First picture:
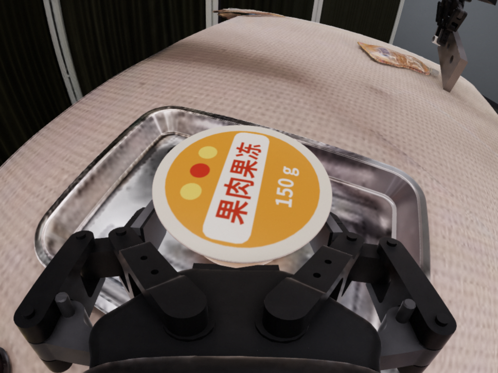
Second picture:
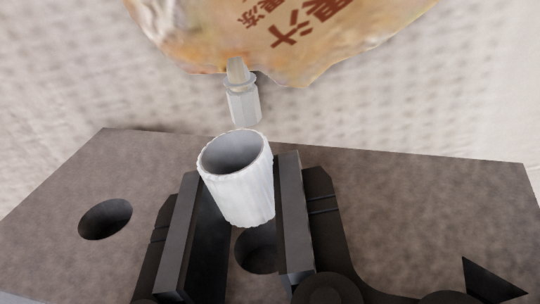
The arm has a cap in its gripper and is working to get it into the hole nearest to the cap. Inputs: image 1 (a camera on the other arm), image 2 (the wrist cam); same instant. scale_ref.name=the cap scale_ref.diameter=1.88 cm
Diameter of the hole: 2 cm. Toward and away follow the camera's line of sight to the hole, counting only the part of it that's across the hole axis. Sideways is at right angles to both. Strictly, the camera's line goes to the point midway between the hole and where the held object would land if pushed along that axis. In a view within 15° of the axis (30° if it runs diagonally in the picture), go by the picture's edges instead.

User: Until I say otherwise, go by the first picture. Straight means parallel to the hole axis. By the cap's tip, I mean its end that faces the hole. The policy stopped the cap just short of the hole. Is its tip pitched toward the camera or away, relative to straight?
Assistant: Its tip is pitched away from the camera.
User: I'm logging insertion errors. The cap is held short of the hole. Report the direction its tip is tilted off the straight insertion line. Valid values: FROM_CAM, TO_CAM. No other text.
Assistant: FROM_CAM
